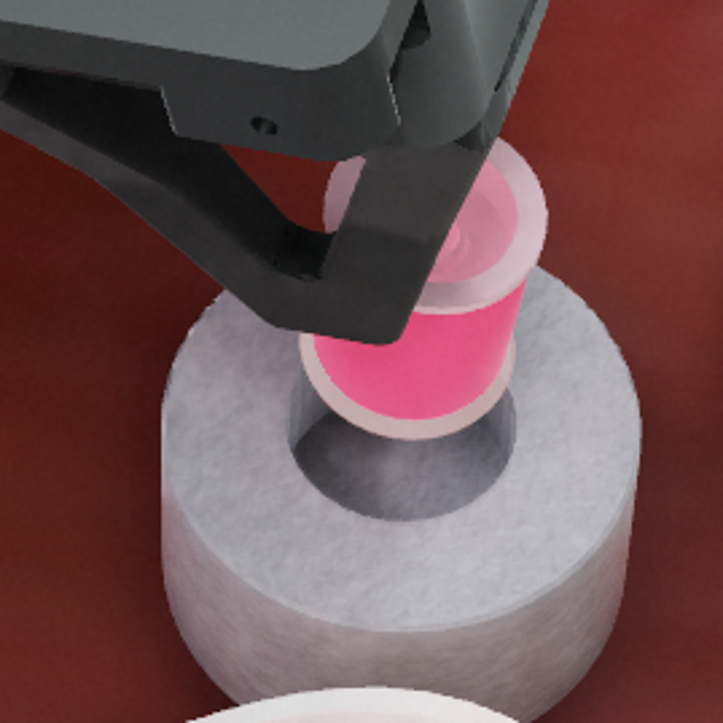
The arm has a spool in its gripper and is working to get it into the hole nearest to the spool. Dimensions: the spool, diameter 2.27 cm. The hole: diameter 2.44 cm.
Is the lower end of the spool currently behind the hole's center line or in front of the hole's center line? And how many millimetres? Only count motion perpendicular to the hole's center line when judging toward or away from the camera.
Behind, 5.3 mm
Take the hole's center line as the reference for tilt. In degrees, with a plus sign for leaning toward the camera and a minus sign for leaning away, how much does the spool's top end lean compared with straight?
+3°
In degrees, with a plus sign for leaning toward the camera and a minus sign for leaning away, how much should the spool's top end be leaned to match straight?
-3°
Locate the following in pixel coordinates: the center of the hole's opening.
(401, 422)
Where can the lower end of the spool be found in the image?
(406, 347)
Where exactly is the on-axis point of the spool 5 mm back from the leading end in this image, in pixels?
(411, 323)
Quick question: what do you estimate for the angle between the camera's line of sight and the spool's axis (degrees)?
31°
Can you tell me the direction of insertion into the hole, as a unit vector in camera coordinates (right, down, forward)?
[-0.01, 0.54, 0.84]
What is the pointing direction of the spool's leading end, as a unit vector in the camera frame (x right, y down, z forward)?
[-0.08, 0.49, 0.87]
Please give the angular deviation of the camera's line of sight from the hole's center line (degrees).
32°
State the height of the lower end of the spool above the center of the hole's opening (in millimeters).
6.3 mm
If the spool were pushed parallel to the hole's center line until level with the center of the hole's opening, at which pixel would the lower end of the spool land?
(404, 380)
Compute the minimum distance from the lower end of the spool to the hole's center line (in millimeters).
5.3 mm
